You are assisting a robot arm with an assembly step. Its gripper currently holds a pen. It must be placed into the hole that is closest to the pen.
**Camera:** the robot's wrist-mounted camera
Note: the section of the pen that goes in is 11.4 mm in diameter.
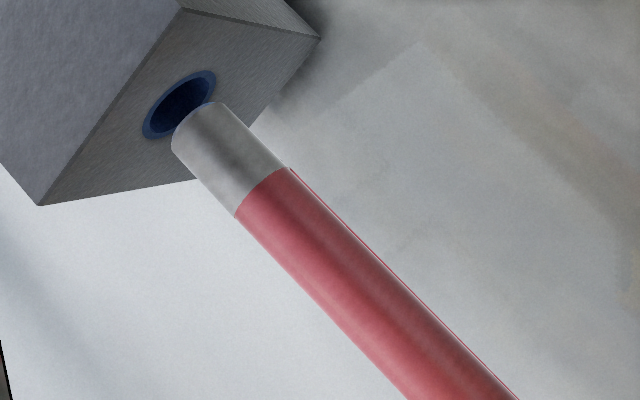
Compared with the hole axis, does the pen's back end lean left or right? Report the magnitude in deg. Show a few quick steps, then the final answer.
Leading end at (194, 123)
50 mm back along its center line: (417, 353)
If it were straight, that would be at (412, 358)
The difference has a component of 6.5 px right
At about 6.77 px/mm, that's 6.5 / 6.77 = 1.0 mm
Its back end leans asin(1.0 / 50) = 1° that way, so its leading end points left
Final answer: 1° right
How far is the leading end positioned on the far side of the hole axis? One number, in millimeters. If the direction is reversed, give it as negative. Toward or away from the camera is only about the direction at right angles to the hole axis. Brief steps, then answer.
Leading end at (194, 123), hole at (179, 105)
Gap along the axis ≈ 5.2 mm
Pushed straight in, it lands at (173, 101)
Its miss has a component of 7.5 px closer to the camera
Scale that way ≈ 2.48 px/mm
Offset = 7.5 / 2.48 = 3.0 mm
Final answer: -3.0
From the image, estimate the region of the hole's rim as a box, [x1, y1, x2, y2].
[149, 77, 209, 133]
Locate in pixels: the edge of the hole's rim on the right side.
(208, 80)
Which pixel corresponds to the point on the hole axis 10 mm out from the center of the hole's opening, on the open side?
(219, 147)
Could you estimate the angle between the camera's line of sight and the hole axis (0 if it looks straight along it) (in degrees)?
67
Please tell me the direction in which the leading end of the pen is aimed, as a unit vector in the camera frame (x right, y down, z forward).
[-0.69, -0.70, 0.18]
